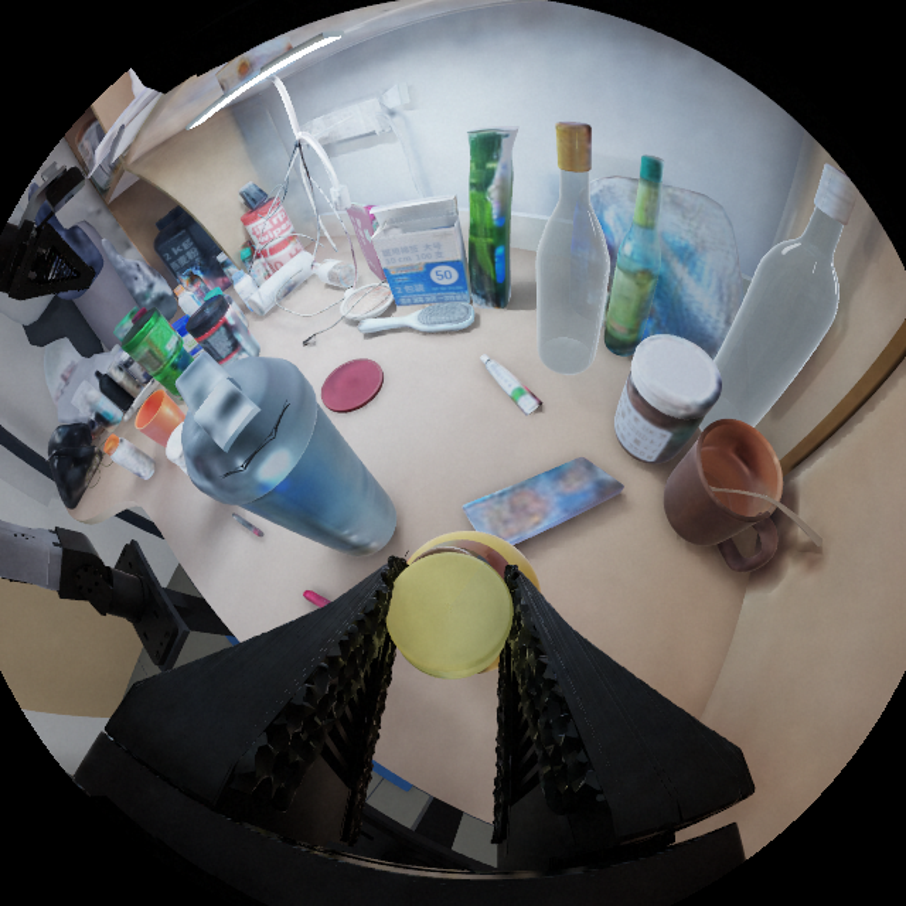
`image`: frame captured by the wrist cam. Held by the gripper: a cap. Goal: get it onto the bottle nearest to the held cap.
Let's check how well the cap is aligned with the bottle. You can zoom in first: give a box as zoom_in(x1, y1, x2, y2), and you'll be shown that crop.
zoom_in(300, 450, 580, 730)
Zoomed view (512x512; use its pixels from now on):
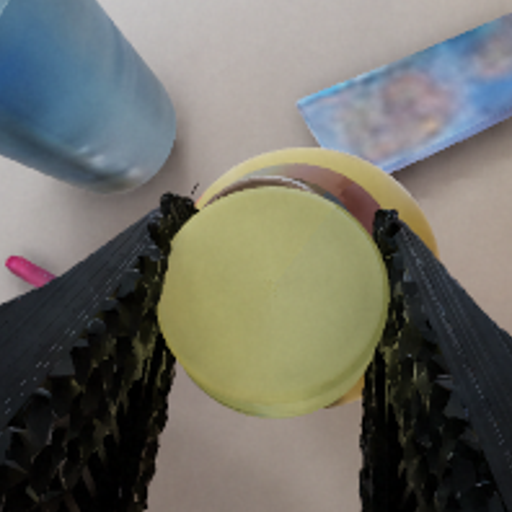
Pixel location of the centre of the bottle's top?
x=260, y=250
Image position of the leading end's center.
x=275, y=319
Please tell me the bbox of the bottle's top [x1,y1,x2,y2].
[186, 177, 337, 325]
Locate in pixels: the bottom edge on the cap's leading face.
x=274, y=419
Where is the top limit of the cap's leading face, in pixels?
x=276, y=226
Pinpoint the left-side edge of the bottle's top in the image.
x=186, y=250
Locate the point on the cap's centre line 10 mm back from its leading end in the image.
x=273, y=301
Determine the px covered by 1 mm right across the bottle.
6.1
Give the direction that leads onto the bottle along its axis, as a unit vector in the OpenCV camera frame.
[0.16, 0.48, 0.86]
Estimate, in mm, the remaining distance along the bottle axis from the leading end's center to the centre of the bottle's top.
Hard to tell from nearly end-on: probably 1 to 12 mm. A look from the side would settle it.
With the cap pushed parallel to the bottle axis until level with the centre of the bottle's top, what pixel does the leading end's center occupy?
x=282, y=319
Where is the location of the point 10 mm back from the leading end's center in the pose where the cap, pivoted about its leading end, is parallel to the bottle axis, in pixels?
x=262, y=318
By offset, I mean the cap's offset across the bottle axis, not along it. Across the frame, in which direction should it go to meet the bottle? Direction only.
left
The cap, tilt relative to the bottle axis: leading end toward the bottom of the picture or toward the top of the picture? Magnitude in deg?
13° down
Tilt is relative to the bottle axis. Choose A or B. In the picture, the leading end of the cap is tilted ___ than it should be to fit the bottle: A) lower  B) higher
A
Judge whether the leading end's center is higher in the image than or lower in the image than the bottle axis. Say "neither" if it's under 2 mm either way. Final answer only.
lower
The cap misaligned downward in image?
Yes
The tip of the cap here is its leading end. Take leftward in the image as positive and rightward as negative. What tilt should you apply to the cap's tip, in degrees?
-8°
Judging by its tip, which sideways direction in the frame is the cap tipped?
Left
